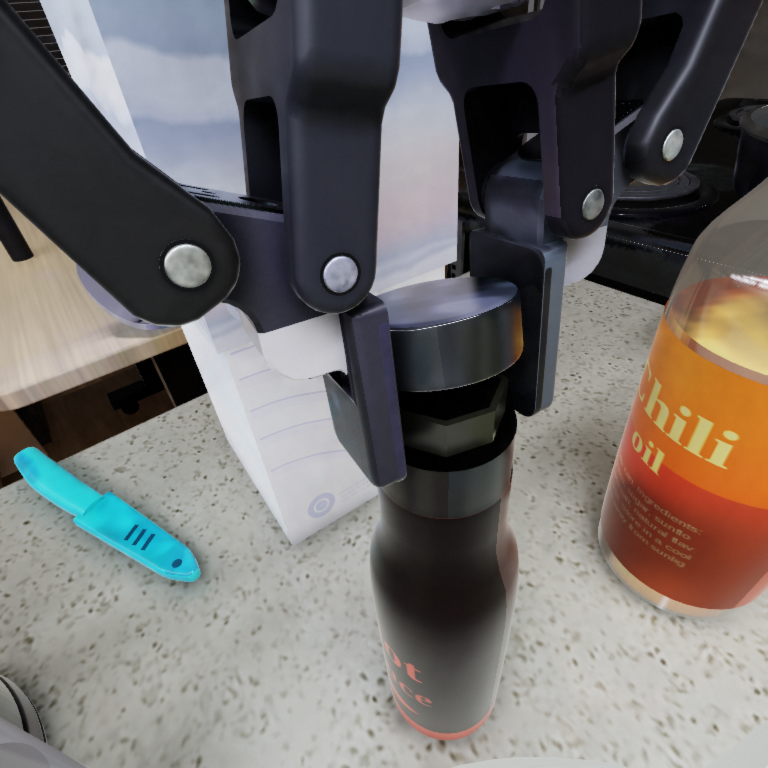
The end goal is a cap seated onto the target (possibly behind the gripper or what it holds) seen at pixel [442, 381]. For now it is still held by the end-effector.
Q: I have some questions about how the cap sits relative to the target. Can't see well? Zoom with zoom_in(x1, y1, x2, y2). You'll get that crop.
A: zoom_in(280, 200, 550, 470)
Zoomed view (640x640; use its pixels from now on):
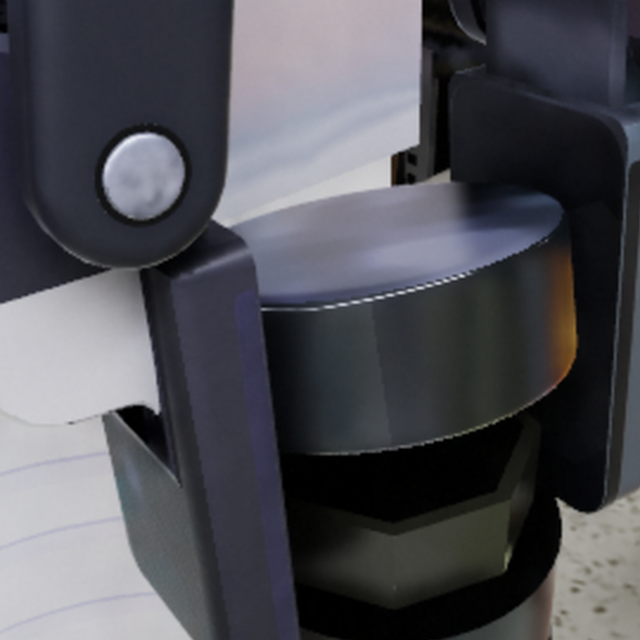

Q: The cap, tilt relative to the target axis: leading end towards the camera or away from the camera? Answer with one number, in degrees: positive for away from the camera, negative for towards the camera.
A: -13

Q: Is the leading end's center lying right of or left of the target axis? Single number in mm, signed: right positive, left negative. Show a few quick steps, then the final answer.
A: Leading end at (380, 373), target at (385, 430)
Gap along the axis ≈ 6.5 mm
Pushed straight on, it lands at (380, 432)
Its miss has a component of 4.8 px left
Scale that way ≈ 11.25 px/mm
Offset = 4.8 / 11.25 = 0.4 mm
Final answer: -0.4

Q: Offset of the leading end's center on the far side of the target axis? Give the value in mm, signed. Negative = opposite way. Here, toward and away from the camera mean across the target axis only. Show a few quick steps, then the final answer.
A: Leading end at (380, 373), target at (385, 430)
Gap along the axis ≈ 6.5 mm
Pushed straight on, it lands at (380, 432)
Its miss has a component of 2.1 px towards the camera
Scale that way ≈ 6.9 px/mm
Offset = 2.1 / 6.9 = 0.3 mm
Final answer: -0.3

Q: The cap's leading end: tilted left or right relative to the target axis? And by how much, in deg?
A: 7° right
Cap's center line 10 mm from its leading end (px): (363, 260)
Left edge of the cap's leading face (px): (196, 397)
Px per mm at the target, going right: 11.2
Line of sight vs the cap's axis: 68°
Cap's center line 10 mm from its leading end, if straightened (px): (379, 270)
